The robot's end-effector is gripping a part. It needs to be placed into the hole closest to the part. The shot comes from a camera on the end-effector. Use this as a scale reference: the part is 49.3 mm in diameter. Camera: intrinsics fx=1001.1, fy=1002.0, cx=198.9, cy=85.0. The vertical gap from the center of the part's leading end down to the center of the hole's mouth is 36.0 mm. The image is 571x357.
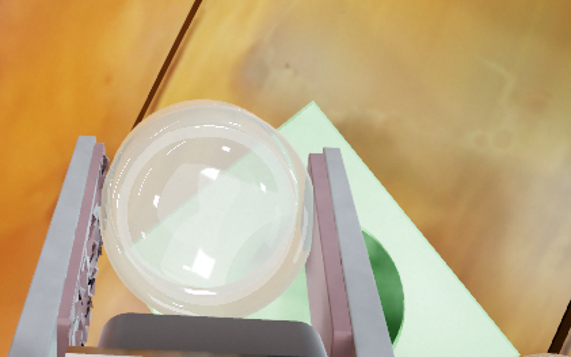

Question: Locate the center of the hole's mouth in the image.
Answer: (312, 302)

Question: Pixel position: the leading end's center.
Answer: (202, 195)

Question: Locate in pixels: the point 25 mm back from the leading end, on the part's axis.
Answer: (204, 201)

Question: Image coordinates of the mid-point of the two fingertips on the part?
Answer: (207, 184)

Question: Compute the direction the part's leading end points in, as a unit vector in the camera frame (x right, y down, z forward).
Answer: [-0.01, 0.06, 1.00]

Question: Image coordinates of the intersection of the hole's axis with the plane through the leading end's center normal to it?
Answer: (301, 305)

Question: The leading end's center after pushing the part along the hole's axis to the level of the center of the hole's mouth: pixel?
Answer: (225, 205)

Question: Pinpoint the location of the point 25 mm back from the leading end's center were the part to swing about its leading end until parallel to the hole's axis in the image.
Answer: (182, 187)

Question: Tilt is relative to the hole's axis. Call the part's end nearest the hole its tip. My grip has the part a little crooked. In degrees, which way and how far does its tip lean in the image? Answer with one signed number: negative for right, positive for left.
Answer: 11°

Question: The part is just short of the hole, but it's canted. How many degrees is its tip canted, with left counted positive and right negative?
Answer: +11°

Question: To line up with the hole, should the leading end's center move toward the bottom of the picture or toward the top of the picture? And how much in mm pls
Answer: 27.3 mm down

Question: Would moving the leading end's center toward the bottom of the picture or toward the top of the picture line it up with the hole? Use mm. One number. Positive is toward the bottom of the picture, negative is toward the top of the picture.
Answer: +27.3

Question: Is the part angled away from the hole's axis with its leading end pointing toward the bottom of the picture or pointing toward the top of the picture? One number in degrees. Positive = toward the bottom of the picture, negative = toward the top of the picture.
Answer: -8

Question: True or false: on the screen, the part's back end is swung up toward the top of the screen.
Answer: False

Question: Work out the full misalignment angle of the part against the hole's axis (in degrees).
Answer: 14
